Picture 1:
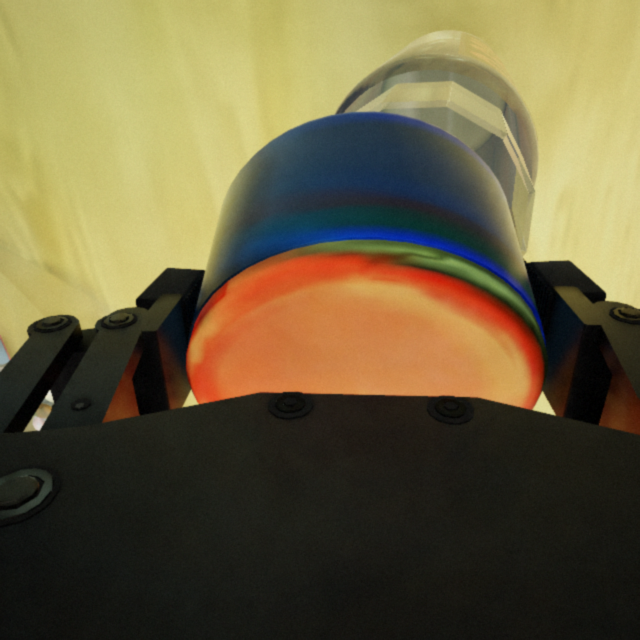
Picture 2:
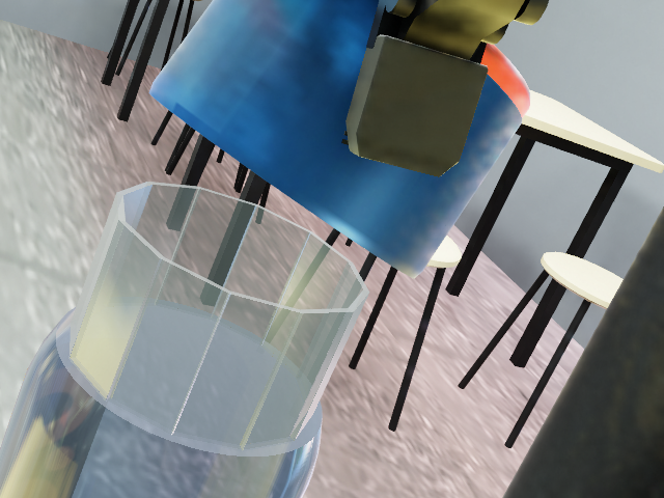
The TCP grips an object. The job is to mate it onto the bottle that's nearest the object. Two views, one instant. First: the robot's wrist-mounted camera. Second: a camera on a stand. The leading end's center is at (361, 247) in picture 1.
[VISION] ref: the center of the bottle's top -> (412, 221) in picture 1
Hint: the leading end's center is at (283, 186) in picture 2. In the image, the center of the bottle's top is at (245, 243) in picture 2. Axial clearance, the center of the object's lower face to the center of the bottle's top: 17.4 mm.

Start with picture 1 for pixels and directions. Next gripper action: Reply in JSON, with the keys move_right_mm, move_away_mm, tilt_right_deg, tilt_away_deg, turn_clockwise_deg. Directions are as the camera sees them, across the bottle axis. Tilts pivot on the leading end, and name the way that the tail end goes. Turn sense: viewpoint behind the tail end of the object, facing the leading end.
{"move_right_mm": 9.5, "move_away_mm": -2.9, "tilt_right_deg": -14, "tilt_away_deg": -13, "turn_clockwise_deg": 0}
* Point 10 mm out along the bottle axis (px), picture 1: (408, 236)
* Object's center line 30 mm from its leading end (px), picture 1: (361, 350)
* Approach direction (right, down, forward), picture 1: [0.23, -0.51, 0.83]
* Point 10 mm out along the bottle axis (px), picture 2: (262, 201)
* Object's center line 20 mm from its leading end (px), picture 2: (342, 101)
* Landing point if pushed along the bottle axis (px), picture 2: (252, 263)
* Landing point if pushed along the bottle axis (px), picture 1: (372, 220)
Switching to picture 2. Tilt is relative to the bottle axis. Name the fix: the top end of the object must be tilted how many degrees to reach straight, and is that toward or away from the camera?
14 degrees toward the camera
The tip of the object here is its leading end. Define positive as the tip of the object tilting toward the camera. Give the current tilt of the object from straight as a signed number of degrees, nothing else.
14
